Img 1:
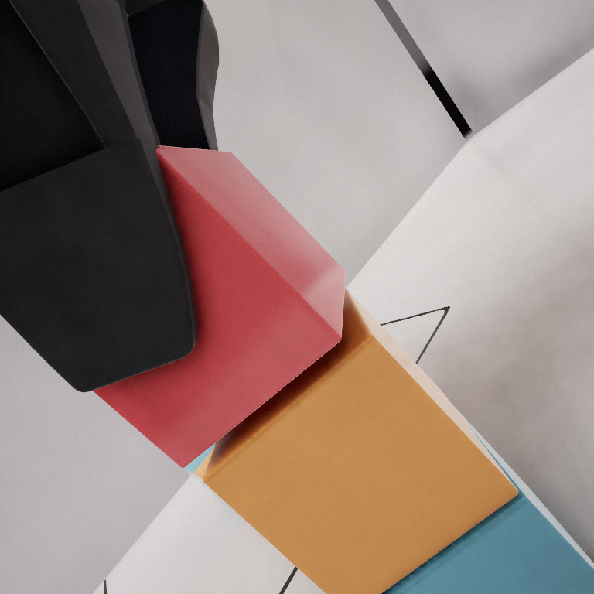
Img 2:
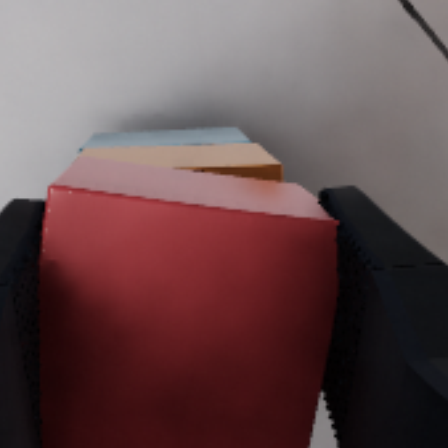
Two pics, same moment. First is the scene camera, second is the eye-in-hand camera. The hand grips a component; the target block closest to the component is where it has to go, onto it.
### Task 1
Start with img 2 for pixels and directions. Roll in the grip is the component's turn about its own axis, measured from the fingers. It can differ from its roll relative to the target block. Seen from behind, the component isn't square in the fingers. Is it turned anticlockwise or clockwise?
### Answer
clockwise

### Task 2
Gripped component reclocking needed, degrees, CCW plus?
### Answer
+9°

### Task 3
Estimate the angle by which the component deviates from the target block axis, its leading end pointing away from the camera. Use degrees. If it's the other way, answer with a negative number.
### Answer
1

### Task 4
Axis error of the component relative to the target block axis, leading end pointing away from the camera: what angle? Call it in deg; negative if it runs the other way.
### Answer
1

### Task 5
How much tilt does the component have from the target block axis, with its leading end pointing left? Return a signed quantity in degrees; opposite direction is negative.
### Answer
0

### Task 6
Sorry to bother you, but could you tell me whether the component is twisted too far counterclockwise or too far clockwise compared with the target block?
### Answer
Clockwise

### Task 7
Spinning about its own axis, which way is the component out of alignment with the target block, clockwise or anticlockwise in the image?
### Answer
It's out clockwise.
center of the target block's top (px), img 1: x=286, y=366
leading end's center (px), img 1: x=276, y=357
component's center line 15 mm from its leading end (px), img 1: x=226, y=308
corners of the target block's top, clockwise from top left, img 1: x=235, y=385, x=345, y=286, x=372, y=334, x=198, y=483
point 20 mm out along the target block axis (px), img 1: x=220, y=300
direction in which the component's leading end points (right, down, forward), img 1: [0.70, 0.70, 0.14]
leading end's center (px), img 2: x=174, y=279
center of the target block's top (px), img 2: x=175, y=275
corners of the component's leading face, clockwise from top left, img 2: x=78, y=154, x=300, y=183, x=265, y=392, x=51, y=365
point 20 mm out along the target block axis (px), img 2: x=177, y=307
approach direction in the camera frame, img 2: [0.02, 0.03, 1.00]
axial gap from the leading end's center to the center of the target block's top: 2.9 mm
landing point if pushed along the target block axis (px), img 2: x=174, y=274
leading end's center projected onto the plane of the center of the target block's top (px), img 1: x=285, y=366
